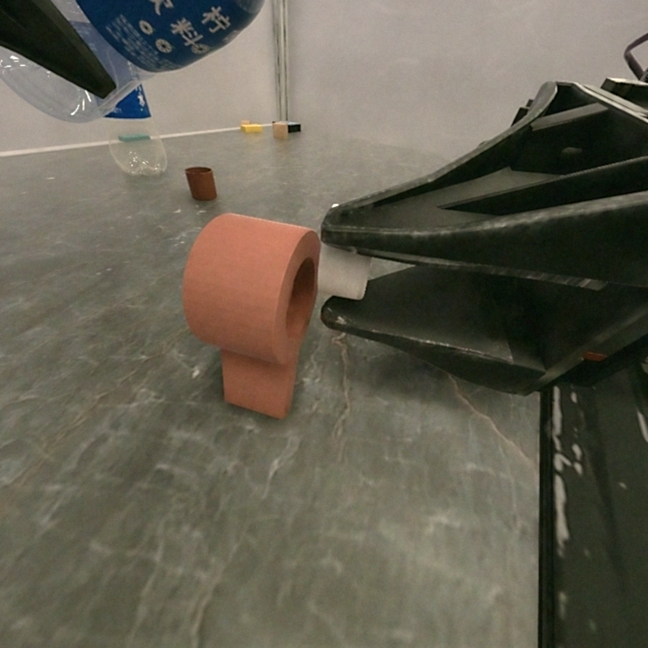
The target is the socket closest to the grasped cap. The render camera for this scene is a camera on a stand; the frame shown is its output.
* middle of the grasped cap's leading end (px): (327, 250)

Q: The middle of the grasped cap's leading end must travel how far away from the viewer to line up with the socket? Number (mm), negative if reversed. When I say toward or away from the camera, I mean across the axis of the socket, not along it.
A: +0.7
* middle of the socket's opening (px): (301, 299)

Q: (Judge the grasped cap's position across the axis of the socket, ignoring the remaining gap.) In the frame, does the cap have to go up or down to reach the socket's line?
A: It has to go down in the frame.

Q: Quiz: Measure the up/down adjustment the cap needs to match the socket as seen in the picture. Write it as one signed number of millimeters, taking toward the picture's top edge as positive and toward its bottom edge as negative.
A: -19.2 mm
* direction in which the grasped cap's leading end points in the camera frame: [-0.97, -0.20, 0.11]
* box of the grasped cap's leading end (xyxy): [317, 204, 336, 293]
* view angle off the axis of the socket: 75 degrees

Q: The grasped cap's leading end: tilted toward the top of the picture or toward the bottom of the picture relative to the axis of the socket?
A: down

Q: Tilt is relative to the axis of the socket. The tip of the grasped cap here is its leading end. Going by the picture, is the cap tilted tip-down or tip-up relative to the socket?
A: tip-down

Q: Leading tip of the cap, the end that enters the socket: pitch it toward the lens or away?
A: Away

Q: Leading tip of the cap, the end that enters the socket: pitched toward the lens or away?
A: Toward the lens
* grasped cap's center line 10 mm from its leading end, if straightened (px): (355, 256)
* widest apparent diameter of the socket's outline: 86 px
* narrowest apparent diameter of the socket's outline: 22 px
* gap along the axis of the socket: 6.0 mm
